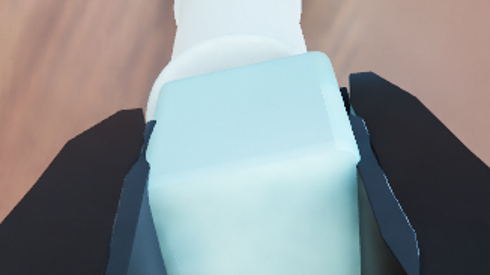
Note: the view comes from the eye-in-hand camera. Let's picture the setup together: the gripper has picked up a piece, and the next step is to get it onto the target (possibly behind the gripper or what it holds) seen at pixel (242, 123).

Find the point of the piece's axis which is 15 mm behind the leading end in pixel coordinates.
(263, 197)
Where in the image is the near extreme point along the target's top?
(236, 36)
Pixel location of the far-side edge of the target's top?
(247, 200)
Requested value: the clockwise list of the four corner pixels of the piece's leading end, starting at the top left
(157, 78), (325, 43), (350, 178), (200, 208)
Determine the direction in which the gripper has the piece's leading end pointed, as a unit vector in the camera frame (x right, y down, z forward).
[-0.06, -0.43, 0.90]
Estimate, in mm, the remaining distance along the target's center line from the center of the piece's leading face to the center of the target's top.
1.9 mm
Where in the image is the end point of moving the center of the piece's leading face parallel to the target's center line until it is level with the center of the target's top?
(258, 124)
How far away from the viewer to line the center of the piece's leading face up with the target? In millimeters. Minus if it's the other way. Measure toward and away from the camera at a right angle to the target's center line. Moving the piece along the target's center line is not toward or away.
-0.3
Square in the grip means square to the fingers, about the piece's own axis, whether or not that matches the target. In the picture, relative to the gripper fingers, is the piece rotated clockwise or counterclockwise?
It's rotated counterclockwise.
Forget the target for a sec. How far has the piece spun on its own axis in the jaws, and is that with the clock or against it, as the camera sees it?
6 degrees against the clock
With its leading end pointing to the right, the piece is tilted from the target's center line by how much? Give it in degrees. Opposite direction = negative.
0
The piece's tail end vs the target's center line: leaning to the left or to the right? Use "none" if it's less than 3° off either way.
none
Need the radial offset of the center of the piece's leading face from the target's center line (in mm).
2.5
